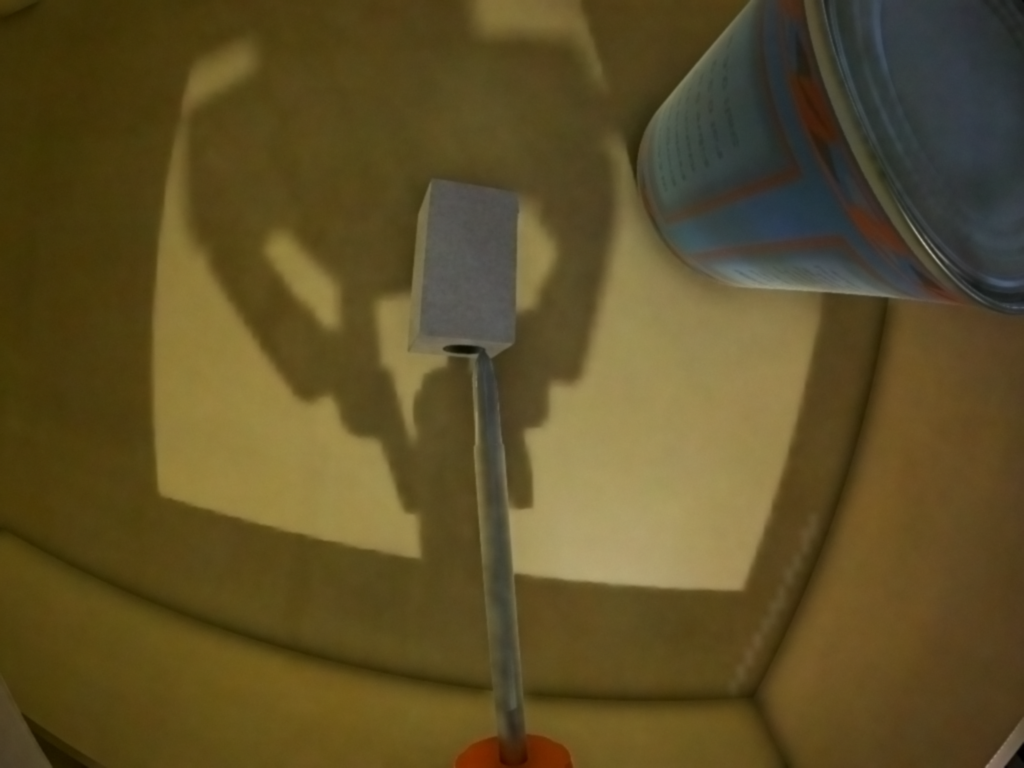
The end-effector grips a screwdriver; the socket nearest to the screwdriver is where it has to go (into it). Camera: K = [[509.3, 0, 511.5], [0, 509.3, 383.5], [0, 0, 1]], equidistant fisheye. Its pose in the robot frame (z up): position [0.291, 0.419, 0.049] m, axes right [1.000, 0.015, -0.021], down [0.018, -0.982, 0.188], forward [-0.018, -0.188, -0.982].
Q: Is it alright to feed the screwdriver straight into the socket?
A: No. Swing the screwdriver's rear end 5.3° left, pivoting on its leading end. Shift the screwdriver 4 mm left. Then push it straight in.

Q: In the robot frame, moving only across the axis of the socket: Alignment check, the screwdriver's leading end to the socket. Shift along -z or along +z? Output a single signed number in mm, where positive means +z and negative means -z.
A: 1

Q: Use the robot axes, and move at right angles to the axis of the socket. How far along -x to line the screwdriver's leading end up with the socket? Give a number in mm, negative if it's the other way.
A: 4

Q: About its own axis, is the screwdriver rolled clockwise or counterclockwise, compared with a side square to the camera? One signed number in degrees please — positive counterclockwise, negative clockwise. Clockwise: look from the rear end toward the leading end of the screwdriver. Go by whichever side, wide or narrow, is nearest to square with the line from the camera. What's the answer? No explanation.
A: -18.4

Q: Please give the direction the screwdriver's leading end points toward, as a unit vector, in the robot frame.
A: [-0.09, 0.93, -0.35]

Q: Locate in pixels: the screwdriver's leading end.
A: [482, 351]

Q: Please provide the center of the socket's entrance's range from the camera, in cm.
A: 11.7 cm

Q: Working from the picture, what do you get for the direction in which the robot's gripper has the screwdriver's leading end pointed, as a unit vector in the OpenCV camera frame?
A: [-0.07, -0.98, 0.17]

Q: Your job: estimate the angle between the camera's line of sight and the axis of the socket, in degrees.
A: 77.6

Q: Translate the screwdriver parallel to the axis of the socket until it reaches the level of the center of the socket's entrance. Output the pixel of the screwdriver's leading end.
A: [482, 350]
